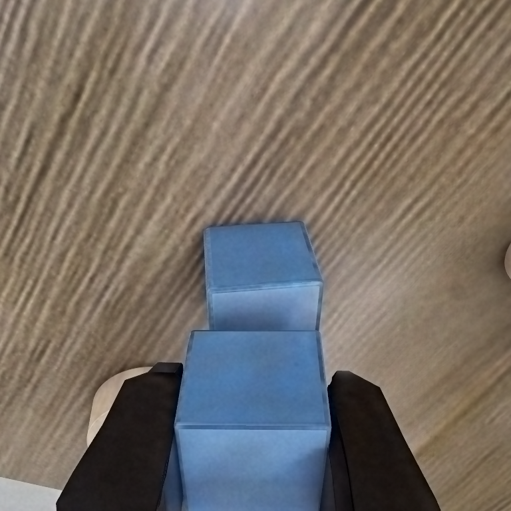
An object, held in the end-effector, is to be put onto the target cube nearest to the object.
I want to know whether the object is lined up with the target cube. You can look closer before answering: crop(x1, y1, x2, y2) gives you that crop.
crop(70, 211, 370, 511)
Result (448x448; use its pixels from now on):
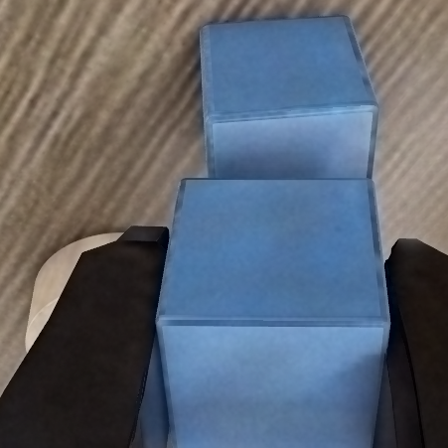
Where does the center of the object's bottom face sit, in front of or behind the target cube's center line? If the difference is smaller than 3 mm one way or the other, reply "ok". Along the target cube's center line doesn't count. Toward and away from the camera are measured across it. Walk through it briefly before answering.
Leading end at (276,244), target cube at (292,181)
Gap along the axis ≈ 12.7 mm
Pushed straight on, it lands at (269,189)
Its miss has a component of 5.3 px away from the viewer
Scale that way ≈ 4.23 px/mm
Offset = 5.3 / 4.23 = 1.3 mm
=> ok
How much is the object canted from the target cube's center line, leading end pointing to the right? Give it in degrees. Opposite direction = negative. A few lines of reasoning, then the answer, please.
Leading end at (276,244)
20 mm back along its center line: (274,350)
If it were straight, that would be at (291,351)
The difference has a component of 16.8 px to the left
At about 7.1 px/mm, that's 16.8 / 7.1 = 2.4 mm
Its tail end leans asin(2.4 / 20) = 7° that way, so its leading end points to the right
=> 7
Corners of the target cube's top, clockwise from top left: (202,116), (381,105), (369,237), (211,249)
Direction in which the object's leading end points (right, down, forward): [0.02, -0.57, 0.82]
